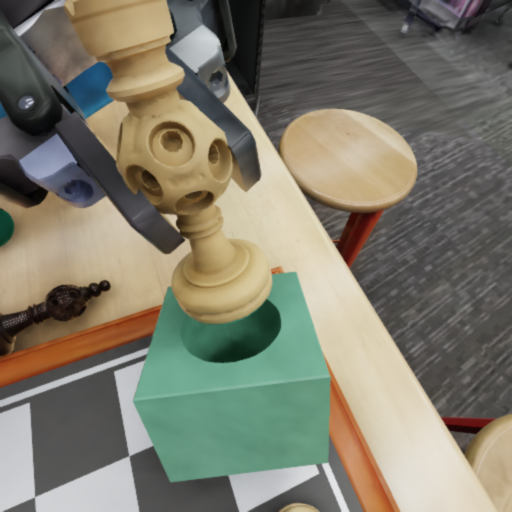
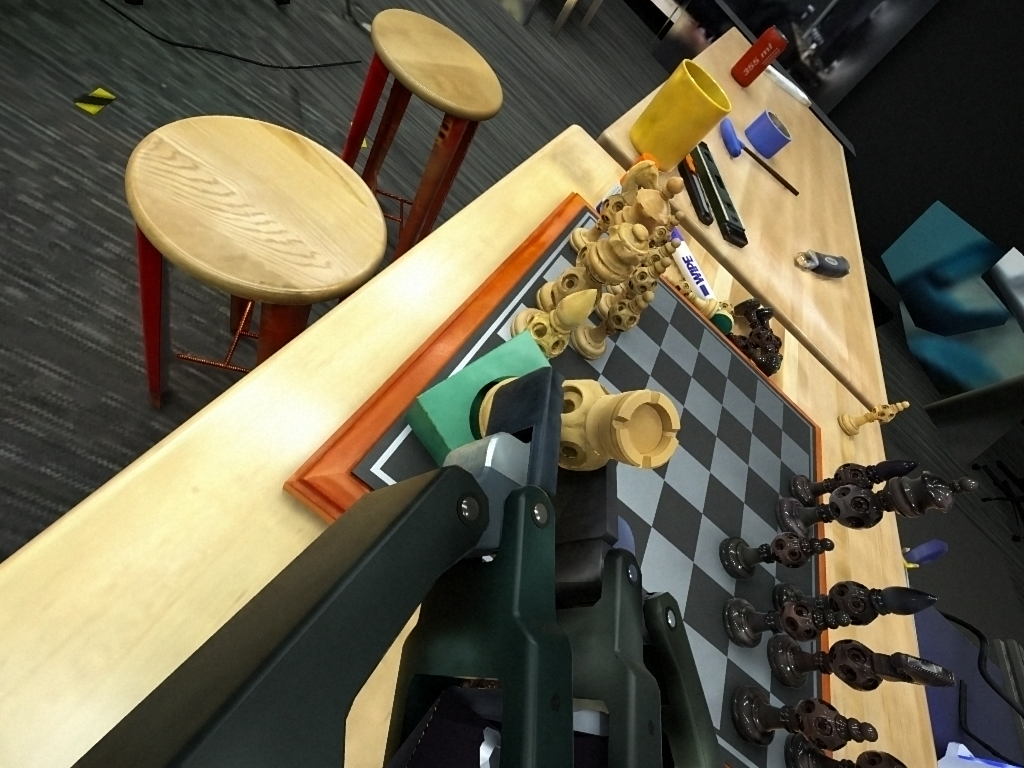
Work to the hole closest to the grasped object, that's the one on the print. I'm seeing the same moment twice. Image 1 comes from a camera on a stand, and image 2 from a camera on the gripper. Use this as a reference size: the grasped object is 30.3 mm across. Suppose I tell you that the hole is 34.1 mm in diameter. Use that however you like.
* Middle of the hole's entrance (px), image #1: [231, 323]
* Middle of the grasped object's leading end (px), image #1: [226, 288]
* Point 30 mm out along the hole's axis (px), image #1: [216, 245]
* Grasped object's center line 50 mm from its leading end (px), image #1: [168, 133]
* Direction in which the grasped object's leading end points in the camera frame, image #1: [0.20, 0.75, 0.64]
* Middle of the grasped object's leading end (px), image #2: [516, 418]
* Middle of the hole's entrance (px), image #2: [511, 418]
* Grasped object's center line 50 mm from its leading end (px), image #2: [588, 422]
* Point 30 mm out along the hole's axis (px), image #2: [527, 419]
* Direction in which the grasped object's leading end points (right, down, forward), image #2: [-0.38, 0.05, 0.92]
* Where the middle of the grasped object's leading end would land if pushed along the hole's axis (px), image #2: [509, 417]
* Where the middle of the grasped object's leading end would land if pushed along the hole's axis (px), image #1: [232, 321]
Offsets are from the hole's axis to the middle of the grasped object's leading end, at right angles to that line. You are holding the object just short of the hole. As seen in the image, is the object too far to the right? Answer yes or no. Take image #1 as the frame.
Yes
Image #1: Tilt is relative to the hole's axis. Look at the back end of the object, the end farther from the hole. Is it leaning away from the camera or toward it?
Toward it
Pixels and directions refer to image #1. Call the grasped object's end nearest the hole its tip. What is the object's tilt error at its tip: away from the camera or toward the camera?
The tip is off by 9° away from the camera.
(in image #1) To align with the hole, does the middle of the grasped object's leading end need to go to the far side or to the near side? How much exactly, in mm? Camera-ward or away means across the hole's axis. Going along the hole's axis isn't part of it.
Near side, 0.6 mm
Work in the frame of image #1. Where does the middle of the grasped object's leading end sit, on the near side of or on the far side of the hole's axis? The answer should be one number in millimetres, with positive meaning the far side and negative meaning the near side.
0.6
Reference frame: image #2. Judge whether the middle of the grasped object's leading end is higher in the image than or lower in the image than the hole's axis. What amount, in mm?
Higher, 0.2 mm
